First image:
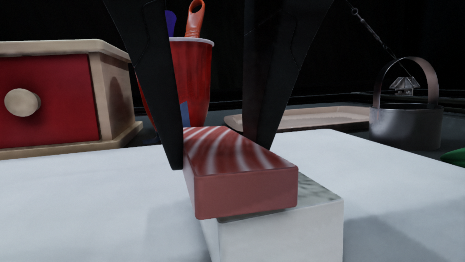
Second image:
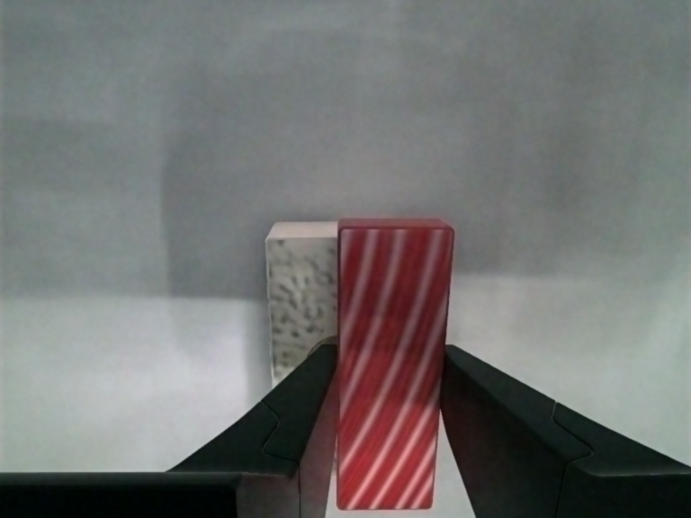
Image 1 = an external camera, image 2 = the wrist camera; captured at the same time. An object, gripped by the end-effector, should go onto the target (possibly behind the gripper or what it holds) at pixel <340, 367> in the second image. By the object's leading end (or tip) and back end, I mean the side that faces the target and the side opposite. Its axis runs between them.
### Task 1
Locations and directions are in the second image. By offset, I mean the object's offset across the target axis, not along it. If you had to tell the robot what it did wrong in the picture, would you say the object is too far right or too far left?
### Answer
I'd say it's too far right.
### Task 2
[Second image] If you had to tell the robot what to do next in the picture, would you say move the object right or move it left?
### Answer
I'd say move it left.
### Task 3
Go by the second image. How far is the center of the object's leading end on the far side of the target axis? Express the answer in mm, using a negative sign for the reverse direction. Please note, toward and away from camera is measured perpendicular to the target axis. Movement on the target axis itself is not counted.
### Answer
-0.2
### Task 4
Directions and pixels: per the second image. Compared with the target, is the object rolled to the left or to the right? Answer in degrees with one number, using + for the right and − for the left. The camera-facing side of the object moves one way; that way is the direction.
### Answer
+0.2
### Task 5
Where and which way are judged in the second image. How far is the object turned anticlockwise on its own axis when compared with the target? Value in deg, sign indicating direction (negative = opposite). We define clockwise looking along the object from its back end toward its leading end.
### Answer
-0.2
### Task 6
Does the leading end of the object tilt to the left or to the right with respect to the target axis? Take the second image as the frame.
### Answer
right
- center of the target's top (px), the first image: (244, 167)
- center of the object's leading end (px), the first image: (216, 169)
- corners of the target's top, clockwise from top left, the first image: (187, 151), (256, 143), (346, 196), (217, 221)
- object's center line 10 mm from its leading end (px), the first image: (216, 143)
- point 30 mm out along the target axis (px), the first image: (240, 89)
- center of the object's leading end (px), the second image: (385, 360)
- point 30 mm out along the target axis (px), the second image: (350, 446)
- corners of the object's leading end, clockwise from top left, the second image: (337, 216), (443, 217), (424, 477), (336, 478)
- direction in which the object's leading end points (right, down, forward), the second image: [-0.02, -0.27, 0.96]
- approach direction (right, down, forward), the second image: [-0.07, -0.25, 0.96]
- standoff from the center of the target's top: 1.5 mm
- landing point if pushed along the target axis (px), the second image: (384, 357)
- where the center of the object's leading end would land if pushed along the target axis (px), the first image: (217, 173)
